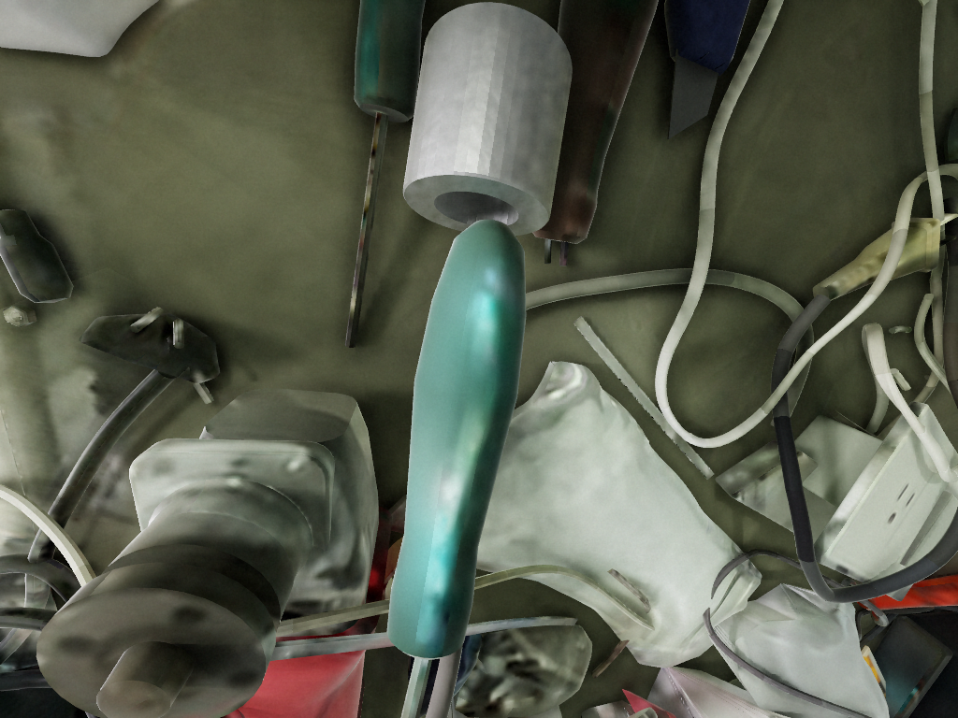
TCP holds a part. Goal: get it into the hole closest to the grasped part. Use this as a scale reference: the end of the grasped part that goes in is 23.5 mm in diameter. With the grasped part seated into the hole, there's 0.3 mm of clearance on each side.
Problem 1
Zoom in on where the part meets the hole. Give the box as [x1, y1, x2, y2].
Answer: [290, 70, 680, 460]
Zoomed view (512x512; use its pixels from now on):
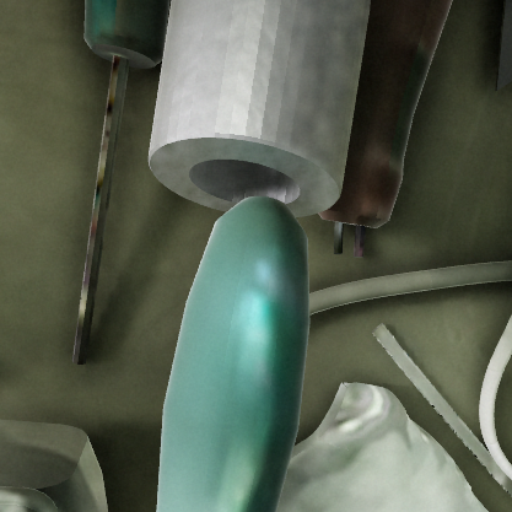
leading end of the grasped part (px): (267, 205)
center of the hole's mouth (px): (244, 185)
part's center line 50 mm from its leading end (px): (228, 420)
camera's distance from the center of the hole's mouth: 11.2 cm
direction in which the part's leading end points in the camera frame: [0.18, -0.97, 0.16]
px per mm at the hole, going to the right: 4.6
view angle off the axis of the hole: 69 deg
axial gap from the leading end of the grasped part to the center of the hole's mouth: 1.4 mm
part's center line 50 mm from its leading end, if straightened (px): (235, 420)
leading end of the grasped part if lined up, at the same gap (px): (243, 191)
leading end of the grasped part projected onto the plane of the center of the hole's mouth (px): (268, 199)

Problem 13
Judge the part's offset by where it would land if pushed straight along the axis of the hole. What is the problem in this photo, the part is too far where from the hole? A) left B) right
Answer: B

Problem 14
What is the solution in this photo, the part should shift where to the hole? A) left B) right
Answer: A

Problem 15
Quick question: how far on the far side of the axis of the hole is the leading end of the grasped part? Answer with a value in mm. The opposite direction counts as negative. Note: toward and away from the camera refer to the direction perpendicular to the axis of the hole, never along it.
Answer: 6.0

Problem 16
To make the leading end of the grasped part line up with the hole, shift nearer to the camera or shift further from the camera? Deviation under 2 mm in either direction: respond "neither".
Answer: nearer

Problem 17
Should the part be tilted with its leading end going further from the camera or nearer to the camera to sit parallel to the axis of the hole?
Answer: nearer

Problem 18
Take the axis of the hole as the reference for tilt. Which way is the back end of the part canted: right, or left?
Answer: It's canted left.

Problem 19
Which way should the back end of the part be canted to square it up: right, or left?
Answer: It should be canted right.
